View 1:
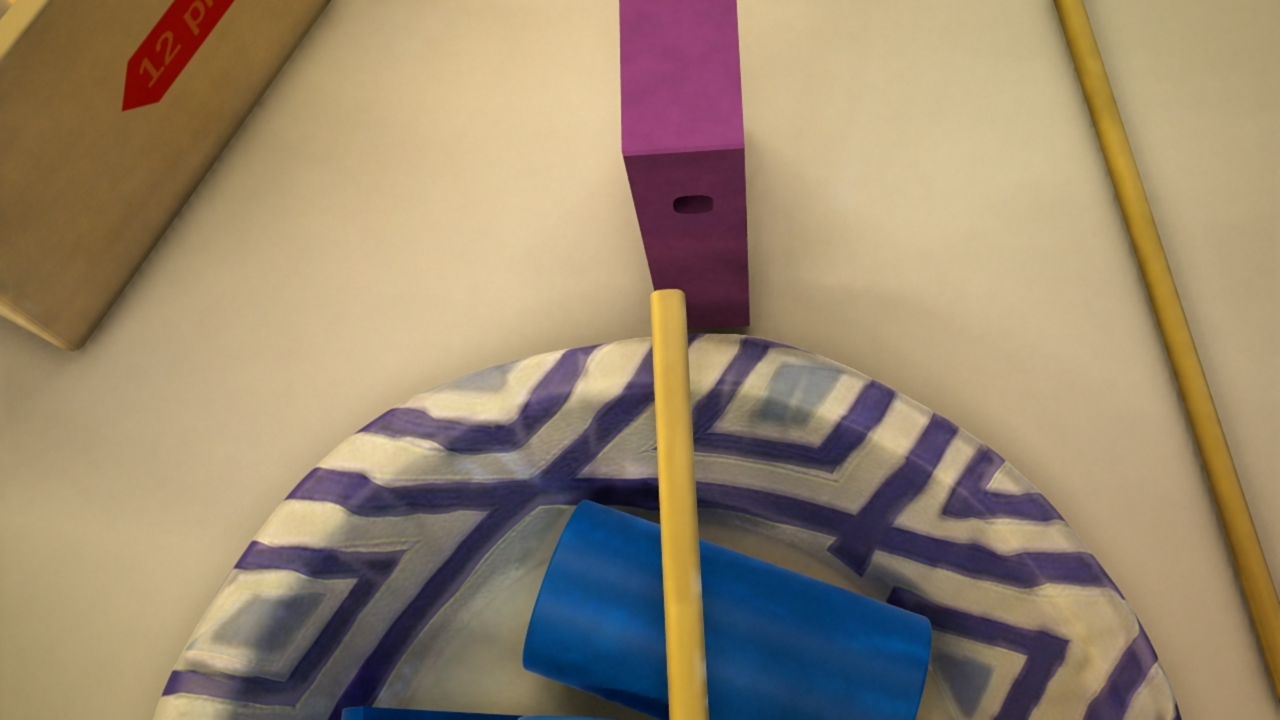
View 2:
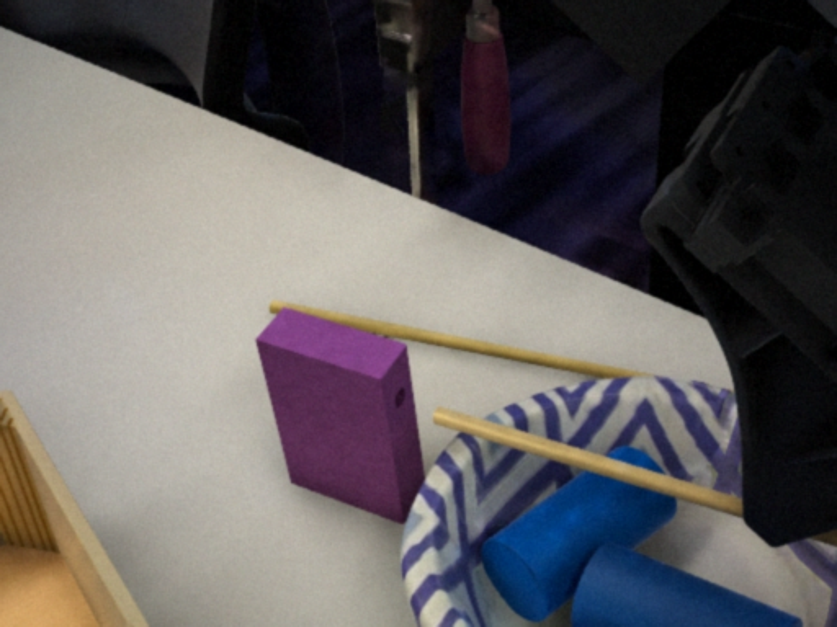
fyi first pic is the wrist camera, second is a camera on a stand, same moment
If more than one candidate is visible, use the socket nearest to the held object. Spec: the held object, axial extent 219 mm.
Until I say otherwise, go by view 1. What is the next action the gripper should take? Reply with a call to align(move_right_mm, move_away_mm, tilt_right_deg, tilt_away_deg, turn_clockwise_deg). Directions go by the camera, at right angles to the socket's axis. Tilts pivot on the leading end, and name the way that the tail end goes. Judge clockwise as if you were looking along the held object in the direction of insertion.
align(4.3, 2.4, -1, 0, 0)
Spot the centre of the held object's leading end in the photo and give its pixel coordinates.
(667, 295)
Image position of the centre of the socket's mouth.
(693, 204)
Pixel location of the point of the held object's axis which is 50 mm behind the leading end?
(685, 648)
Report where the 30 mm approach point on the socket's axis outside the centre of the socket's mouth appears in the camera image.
(700, 394)
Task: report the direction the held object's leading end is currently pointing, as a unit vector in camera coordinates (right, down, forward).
[-0.04, -0.94, 0.33]
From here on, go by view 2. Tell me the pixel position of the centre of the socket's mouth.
(400, 397)
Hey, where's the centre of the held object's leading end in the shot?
(436, 414)
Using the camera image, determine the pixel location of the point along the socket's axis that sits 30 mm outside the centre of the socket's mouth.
(484, 425)
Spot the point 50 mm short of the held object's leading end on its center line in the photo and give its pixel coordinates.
(587, 461)
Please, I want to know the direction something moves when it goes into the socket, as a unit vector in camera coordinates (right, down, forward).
[-0.88, -0.25, 0.41]
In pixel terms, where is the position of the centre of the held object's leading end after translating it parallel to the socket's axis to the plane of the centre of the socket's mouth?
(392, 400)
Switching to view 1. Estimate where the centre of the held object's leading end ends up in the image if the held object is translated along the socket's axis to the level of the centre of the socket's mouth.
(664, 198)
